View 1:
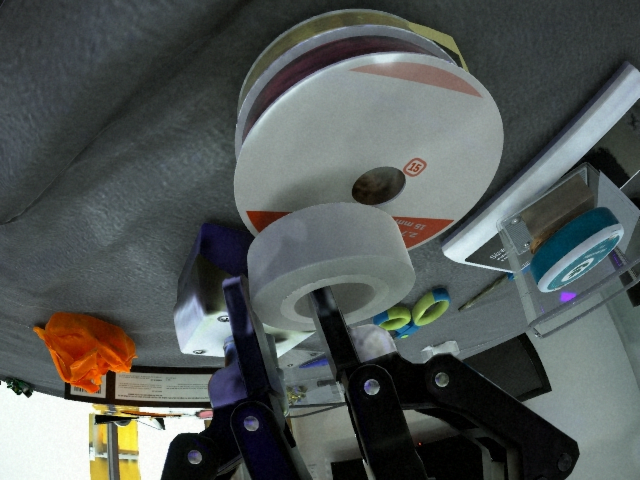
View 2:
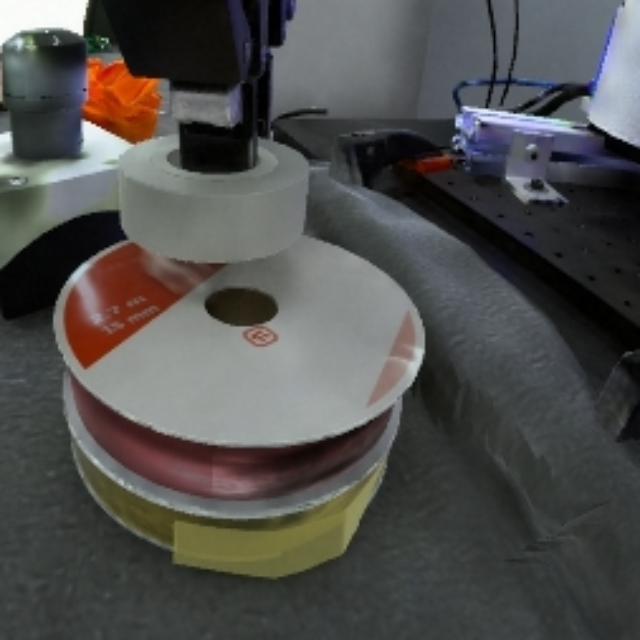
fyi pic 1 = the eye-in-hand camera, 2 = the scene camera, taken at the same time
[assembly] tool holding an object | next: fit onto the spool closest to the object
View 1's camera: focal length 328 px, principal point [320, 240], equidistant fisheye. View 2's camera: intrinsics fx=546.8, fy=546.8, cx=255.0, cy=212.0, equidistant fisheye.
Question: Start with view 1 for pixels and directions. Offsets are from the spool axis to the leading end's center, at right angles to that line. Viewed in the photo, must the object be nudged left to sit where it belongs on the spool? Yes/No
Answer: No

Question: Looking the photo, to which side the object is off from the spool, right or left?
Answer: Left

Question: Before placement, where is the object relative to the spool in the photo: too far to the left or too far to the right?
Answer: It's too far to the left.

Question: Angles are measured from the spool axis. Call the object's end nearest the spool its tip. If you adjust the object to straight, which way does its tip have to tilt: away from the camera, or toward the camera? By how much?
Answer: Away from the camera, 2 degrees

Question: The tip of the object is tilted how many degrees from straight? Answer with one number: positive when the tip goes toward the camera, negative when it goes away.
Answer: +2°

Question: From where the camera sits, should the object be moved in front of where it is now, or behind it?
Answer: in front
